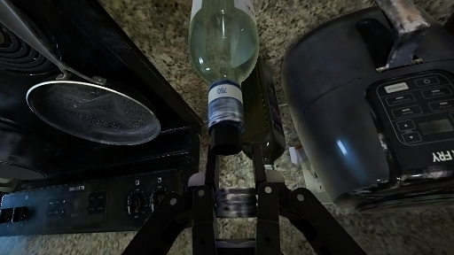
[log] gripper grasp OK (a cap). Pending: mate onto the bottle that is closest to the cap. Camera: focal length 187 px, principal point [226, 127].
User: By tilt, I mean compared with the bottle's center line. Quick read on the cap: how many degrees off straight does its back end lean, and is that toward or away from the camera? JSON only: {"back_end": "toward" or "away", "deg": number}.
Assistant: {"back_end": "away", "deg": 4}

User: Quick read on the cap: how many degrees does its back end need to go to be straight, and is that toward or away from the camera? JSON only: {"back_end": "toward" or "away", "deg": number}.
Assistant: {"back_end": "toward", "deg": 4}

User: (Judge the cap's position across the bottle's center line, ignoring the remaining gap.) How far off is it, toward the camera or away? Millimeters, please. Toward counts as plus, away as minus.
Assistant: -10.4 mm

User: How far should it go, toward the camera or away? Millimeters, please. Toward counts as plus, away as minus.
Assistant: +10.4 mm

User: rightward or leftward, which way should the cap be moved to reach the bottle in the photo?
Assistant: leftward
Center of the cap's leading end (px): [235, 189]
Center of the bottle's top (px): [226, 149]
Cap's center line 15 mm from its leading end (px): [236, 212]
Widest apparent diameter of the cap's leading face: 41 px
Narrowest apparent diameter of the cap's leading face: 6 px
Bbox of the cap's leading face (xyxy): [215, 186, 256, 192]
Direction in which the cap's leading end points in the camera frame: [-0.02, -0.89, 0.45]
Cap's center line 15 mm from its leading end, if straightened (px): [236, 212]
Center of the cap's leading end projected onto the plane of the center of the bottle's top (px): [233, 154]
